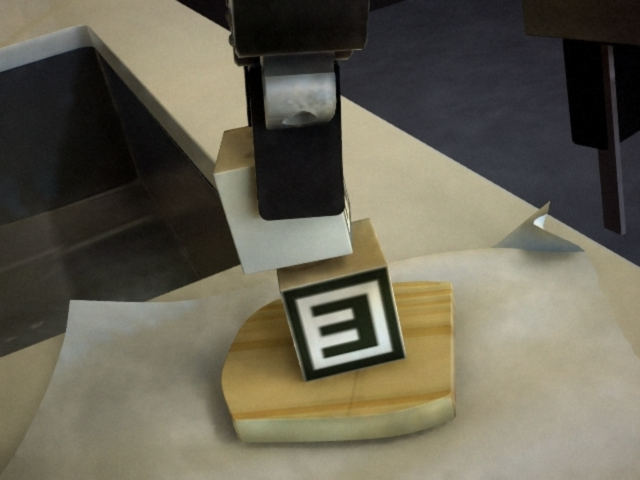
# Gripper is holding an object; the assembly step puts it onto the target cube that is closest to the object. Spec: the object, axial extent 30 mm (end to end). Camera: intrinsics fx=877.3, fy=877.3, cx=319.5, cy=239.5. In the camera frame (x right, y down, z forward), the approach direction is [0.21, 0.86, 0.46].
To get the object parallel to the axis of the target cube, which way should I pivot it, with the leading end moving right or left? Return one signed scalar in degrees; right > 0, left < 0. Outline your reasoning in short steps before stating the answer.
Leading end at [299, 238]
10 mm back along its center line: [291, 207]
If it were straight, that would be at [291, 207]
The difference has a component of 0.3 px left
At about 3.68 px/mm, that's 0.3 / 3.68 = 0.1 mm
Its rear end leans asin(0.1 / 10) = 1° that way, so its leading end points right
Answer: -1
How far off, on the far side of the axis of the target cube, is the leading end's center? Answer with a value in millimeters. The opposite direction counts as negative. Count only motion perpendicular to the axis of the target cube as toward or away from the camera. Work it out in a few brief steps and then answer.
Leading end at [299, 238], target cube at [326, 251]
Gap along the axis ≈ 4.0 mm
Pushed straight on, it lands at [302, 250]
Its miss has a component of 6.4 px away from the camera
Scale that way ≈ 1.7 px/mm
Offset = 6.4 / 1.7 = 3.8 mm
Answer: 3.8
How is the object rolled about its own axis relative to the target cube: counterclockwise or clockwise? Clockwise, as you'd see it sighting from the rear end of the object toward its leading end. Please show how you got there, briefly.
Across its leading end, its midline runs from [248, 249] to [352, 228]
Matched to the target cube, that would run from [247, 251] to [351, 225]
So it's rolled about 6° clockwise
Answer: clockwise
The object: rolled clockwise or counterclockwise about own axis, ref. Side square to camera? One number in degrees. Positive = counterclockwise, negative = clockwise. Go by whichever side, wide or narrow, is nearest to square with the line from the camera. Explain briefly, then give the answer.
Across its leading end, its midline runs from [248, 249] to [352, 228]
Square to the camera, that would run from [247, 252] to [351, 224]
So it's rolled about 8° clockwise
Answer: -8
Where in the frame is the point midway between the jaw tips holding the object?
[293, 192]
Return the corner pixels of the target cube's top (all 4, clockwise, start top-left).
[271, 240], [370, 216], [388, 264], [278, 291]
